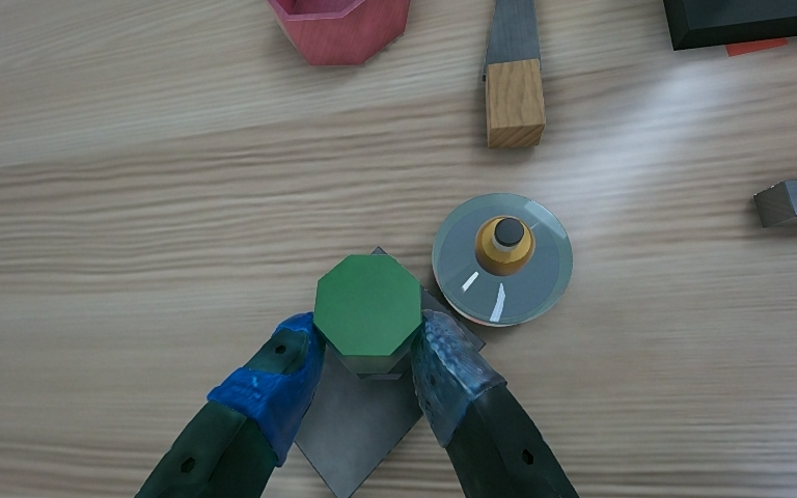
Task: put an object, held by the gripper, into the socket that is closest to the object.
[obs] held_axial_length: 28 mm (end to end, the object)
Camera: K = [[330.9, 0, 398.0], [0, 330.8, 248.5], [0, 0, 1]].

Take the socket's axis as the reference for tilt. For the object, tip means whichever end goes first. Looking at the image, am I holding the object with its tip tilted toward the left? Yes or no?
Yes

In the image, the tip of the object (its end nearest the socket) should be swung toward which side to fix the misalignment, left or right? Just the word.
right

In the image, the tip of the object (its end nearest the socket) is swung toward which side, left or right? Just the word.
left

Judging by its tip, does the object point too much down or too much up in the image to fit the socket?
down

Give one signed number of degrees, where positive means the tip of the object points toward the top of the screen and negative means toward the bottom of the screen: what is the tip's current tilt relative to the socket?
-13

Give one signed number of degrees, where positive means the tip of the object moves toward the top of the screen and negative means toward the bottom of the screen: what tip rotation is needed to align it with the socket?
13
